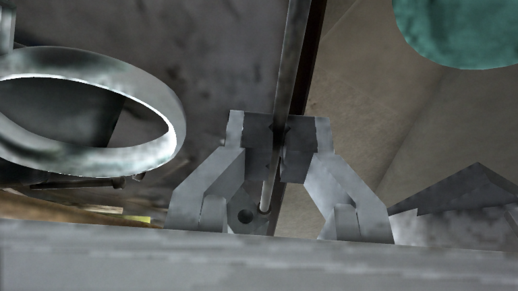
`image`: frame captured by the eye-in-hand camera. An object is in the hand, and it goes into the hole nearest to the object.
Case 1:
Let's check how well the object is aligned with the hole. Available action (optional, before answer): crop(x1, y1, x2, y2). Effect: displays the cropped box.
crop(220, 160, 320, 260)
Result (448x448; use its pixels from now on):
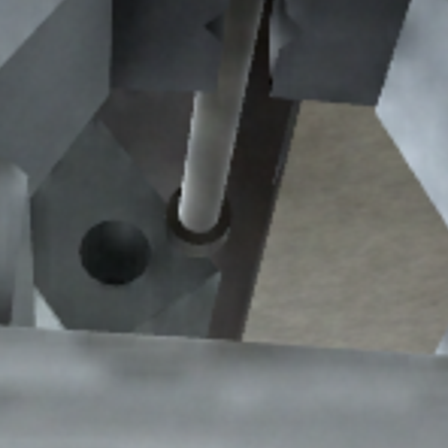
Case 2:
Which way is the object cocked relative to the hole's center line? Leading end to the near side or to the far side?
Far side
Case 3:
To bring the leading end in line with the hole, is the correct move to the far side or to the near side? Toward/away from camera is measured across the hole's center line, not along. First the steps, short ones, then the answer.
Leading end at [196, 226], hole at [115, 252]
Gap along the axis ≈ 3.4 mm
Pushed straight in, it lands at [194, 239]
Its miss has a component of 23.4 px to the far side
Scale that way ≈ 7.42 px/mm
Offset = 23.4 / 7.42 = 3.2 mm
=> Near side
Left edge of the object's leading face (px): [164, 221]
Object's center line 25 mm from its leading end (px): [211, 140]
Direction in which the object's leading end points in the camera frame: [-0.05, 0.54, 0.84]
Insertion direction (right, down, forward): [-0.07, 0.64, 0.76]
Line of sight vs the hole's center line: 27°
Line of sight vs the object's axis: 21°
